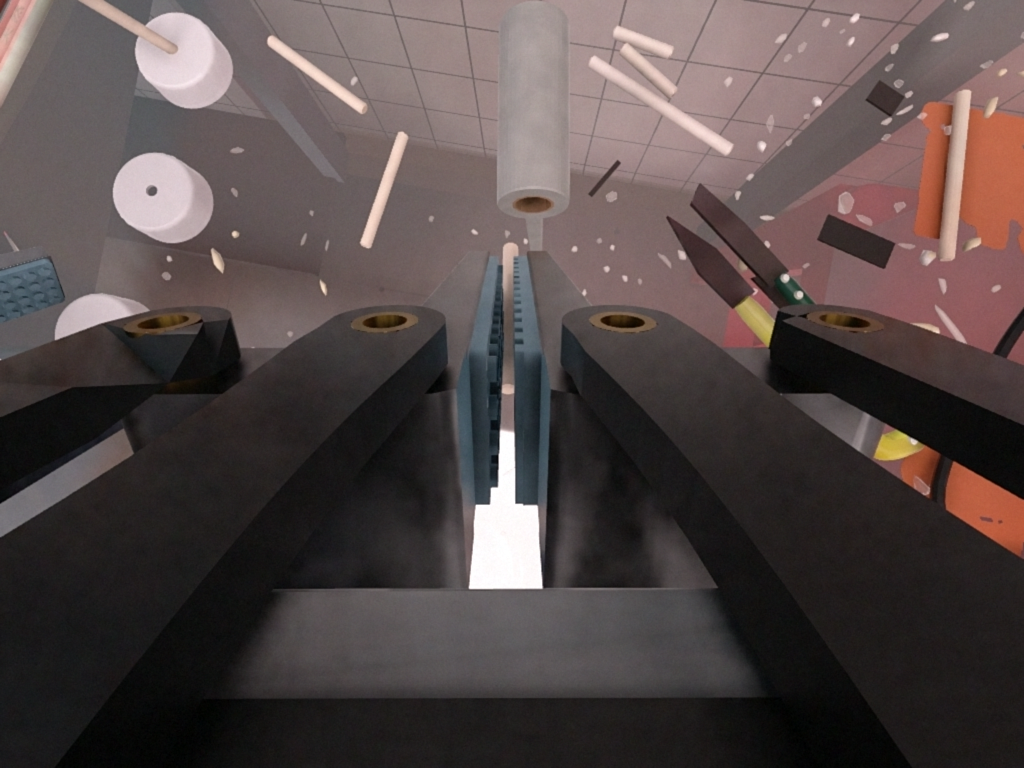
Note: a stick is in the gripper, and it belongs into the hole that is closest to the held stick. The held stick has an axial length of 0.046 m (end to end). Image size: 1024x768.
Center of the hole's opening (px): (533, 204)
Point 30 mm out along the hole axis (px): (532, 313)
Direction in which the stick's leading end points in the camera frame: [0.01, -0.86, 0.51]
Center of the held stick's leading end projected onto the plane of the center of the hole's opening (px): (511, 207)
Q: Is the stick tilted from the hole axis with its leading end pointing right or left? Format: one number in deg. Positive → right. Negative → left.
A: 0
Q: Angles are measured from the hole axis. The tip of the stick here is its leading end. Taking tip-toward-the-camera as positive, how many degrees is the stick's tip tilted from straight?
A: -28 degrees
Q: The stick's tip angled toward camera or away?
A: away
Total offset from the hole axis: 6.4 mm
